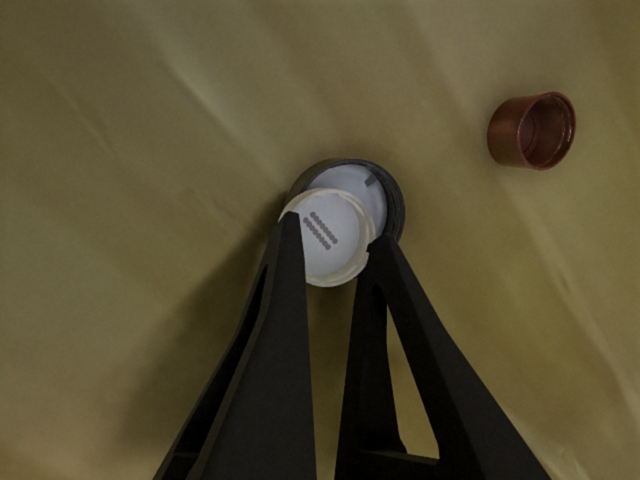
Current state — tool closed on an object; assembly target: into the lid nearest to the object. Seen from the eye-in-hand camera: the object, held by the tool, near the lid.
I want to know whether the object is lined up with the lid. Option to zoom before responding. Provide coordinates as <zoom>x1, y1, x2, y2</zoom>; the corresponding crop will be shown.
<zoom>190, 30, 480, 320</zoom>
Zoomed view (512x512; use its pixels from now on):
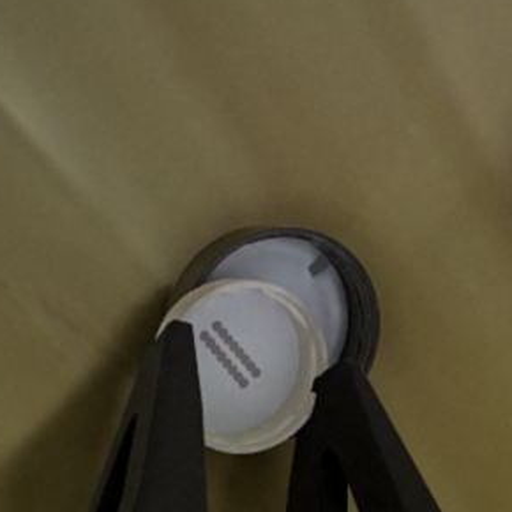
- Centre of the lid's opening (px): [284, 338]
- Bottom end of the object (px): [229, 359]
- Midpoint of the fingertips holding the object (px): [253, 355]
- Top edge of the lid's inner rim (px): [287, 232]
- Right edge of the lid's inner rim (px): [376, 331]
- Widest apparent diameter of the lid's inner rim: 208 px
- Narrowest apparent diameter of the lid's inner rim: 184 px
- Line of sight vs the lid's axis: 27°
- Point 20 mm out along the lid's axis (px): [331, 363]
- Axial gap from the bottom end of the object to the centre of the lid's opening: 3.6 mm
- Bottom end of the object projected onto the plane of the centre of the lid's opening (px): [223, 354]
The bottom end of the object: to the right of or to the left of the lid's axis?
Left
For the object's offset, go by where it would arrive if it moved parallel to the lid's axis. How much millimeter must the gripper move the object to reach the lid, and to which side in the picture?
12.8 mm to the right
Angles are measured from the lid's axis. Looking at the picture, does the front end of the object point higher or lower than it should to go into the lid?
lower
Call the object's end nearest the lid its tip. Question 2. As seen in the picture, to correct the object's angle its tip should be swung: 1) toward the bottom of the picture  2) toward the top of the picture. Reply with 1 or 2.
2
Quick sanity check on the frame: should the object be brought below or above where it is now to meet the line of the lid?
Above
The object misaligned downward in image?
Yes
